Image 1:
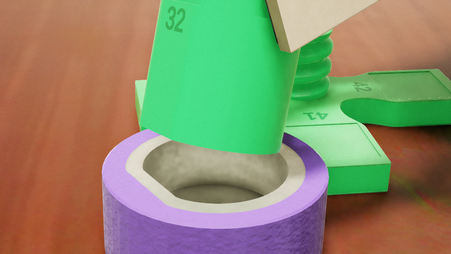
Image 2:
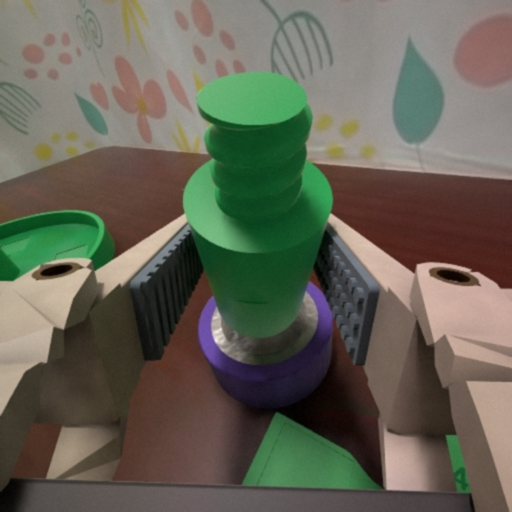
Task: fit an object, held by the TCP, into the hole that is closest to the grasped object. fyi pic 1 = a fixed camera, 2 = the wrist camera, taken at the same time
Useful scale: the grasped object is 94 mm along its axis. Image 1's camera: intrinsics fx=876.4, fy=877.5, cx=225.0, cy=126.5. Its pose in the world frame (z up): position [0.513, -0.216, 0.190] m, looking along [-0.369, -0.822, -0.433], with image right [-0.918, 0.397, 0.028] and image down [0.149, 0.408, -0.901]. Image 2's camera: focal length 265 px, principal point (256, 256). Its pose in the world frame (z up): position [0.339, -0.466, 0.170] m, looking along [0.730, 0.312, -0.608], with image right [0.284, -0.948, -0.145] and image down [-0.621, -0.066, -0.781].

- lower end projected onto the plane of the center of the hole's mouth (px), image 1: (209, 170)
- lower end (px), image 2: (258, 295)
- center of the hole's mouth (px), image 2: (263, 314)
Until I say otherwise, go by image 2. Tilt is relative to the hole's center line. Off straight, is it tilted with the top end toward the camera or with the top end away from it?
Top toward
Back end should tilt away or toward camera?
away
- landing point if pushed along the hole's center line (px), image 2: (261, 310)
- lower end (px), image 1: (209, 136)
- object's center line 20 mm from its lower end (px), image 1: (222, 69)
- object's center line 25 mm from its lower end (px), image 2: (258, 268)
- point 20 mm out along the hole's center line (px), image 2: (257, 287)
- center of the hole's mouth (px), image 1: (215, 166)
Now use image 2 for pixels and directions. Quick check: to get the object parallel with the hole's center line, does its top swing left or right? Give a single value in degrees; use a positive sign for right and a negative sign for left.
-4.6
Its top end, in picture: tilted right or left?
right
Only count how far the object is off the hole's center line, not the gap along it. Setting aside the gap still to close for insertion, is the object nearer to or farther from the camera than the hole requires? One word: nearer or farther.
farther
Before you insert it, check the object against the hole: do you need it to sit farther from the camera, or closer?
Closer
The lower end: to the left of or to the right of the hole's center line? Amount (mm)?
0.3 mm left
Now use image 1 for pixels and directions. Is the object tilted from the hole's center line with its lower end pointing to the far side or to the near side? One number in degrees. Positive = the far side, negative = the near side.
-17.3
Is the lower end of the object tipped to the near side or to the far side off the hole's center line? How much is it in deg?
17.3° to the near side
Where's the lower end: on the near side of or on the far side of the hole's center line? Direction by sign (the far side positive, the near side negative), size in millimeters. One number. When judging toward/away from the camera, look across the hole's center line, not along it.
-2.6
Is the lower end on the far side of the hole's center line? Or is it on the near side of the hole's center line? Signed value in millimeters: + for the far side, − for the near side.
-2.6
